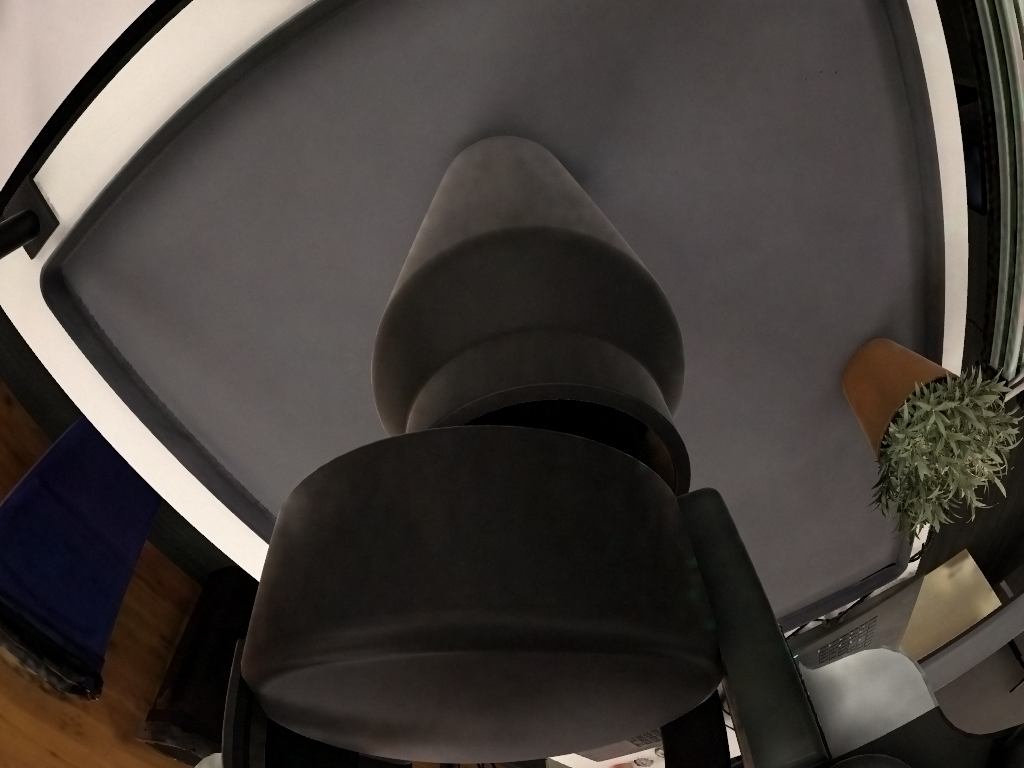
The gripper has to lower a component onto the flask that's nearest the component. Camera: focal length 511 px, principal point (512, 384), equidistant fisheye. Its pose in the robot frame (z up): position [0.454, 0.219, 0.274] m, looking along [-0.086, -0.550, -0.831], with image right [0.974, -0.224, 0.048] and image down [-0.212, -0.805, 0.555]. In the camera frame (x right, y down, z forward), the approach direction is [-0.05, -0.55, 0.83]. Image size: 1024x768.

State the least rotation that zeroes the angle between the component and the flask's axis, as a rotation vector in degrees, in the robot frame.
[-5, 0, 0]
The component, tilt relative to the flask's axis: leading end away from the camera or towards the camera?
Towards
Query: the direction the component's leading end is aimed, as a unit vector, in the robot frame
[0.00, 0.09, -1.00]
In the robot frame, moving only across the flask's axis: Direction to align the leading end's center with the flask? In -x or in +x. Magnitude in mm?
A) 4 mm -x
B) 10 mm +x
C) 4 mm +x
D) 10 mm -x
B
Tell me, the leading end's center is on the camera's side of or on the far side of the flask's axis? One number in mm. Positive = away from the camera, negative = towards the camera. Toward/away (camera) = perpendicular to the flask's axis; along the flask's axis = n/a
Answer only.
-4
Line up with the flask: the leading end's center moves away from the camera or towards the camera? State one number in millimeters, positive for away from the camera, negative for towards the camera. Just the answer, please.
4
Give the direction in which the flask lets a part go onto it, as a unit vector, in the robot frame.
[0.00, 0.00, -1.00]
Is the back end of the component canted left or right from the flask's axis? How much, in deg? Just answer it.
1° right
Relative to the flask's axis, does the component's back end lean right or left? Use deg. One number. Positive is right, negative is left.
1
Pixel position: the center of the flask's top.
(546, 508)
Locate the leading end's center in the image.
(481, 571)
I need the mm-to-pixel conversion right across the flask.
5.8
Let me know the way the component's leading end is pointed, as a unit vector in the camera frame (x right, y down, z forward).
[-0.07, -0.62, 0.78]
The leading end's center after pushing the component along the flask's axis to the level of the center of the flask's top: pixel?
(480, 495)
